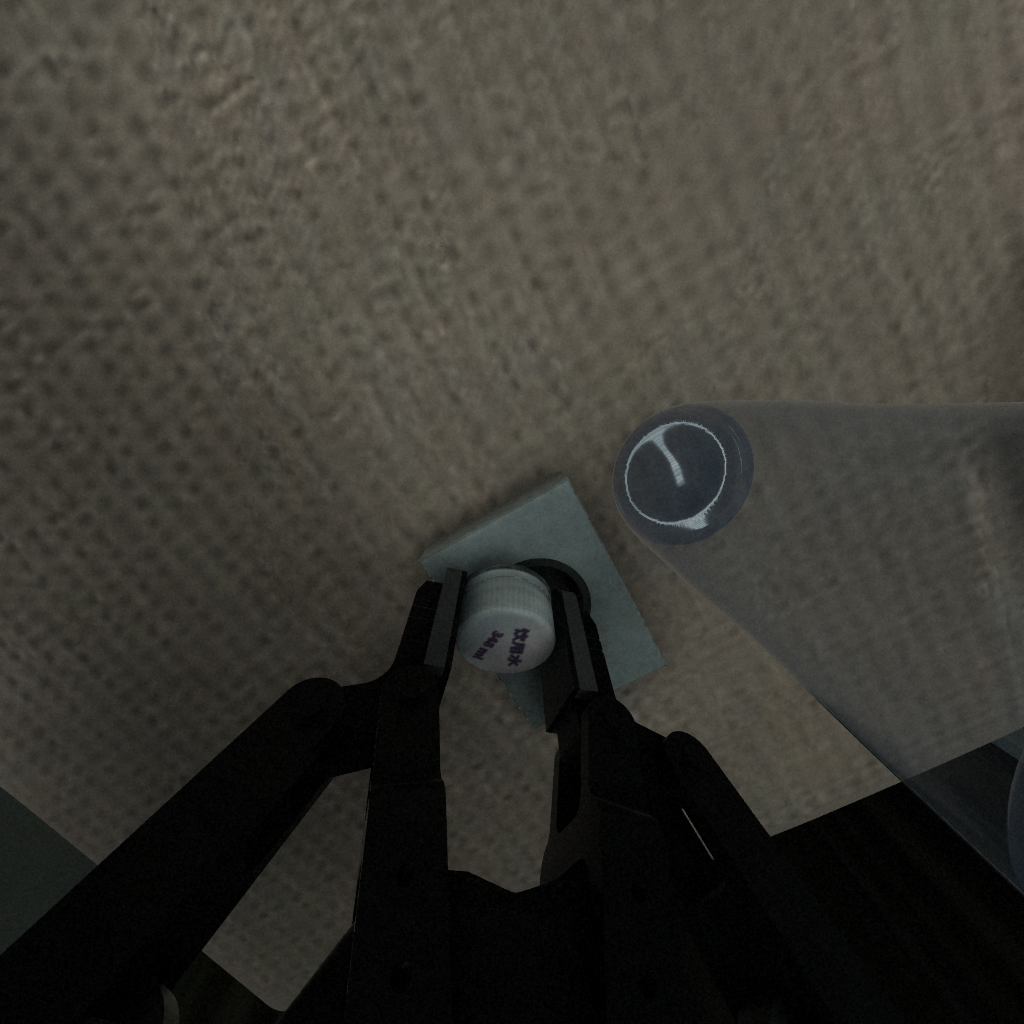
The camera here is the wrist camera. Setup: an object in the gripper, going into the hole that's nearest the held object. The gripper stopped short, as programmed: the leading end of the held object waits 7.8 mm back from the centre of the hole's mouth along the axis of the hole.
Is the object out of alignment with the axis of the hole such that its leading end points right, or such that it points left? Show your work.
Leading end at [505, 598]
10 mm back along its center line: [504, 621]
If it were straight, that would be at [505, 613]
The difference has a component of 2.0 px left
At about 3.14 px/mm, that's 2.0 / 3.14 = 0.6 mm
Its tail end leans asin(0.6 / 10) = 3° that way, so its leading end points right
Answer: Right

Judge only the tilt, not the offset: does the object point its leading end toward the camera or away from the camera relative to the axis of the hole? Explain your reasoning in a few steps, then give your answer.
If it were straight, the object would be seen about 28° from end-on
It's seen about 46° from end-on
Its tail end leans 46 - 28 = 18° away from the camera, so its leading end points toward the camera
Answer: Toward

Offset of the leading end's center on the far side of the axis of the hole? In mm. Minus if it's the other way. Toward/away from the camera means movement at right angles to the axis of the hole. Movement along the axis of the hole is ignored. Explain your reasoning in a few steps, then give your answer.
Leading end at [505, 598], hole at [539, 607]
Gap along the axis ≈ 7.8 mm
Pushed straight in, it lands at [505, 587]
Its miss has a component of 23.6 px toward the camera
Scale that way ≈ 2.47 px/mm
Offset = 23.6 / 2.47 = 9.6 mm
Answer: -9.6
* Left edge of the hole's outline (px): [494, 612]
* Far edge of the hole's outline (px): [543, 646]
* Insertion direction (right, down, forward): [-0.03, -0.25, 0.97]
